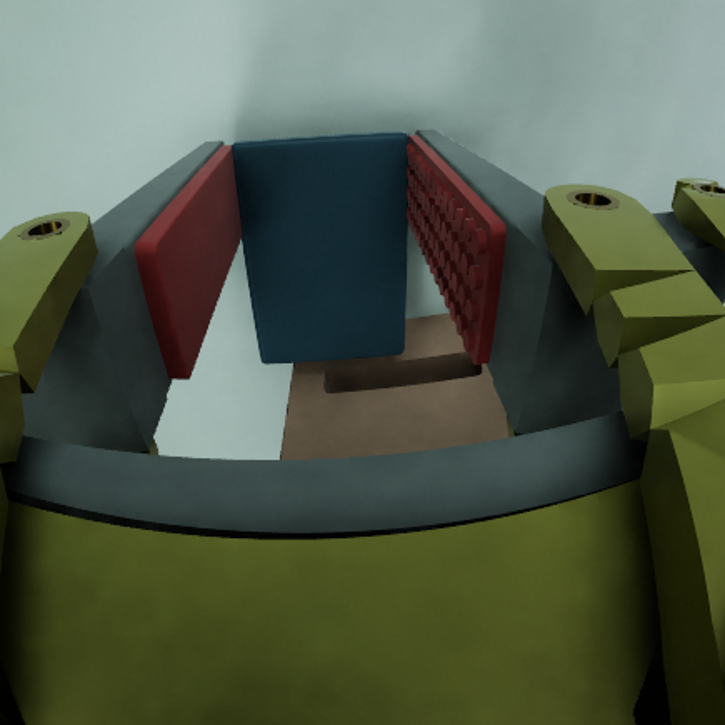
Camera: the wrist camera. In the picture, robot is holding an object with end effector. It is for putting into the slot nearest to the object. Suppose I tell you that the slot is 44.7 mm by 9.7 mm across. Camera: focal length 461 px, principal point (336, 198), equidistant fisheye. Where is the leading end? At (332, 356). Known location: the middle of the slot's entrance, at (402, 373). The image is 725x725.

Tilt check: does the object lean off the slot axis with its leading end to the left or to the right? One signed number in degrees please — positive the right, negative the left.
-8.3

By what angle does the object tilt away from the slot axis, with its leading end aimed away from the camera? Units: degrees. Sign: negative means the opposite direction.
-6.3

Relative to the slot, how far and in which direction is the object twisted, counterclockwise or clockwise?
It's twisted 6.7° counterclockwise.

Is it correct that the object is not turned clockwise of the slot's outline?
Yes

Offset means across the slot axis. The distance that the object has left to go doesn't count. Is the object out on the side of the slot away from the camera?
Yes

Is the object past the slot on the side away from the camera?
Yes
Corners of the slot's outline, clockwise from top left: (325, 368), (477, 349), (484, 374), (323, 393)
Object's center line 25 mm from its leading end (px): (327, 281)
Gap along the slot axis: 6.6 mm
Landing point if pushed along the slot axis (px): (336, 371)
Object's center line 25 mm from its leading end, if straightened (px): (314, 289)
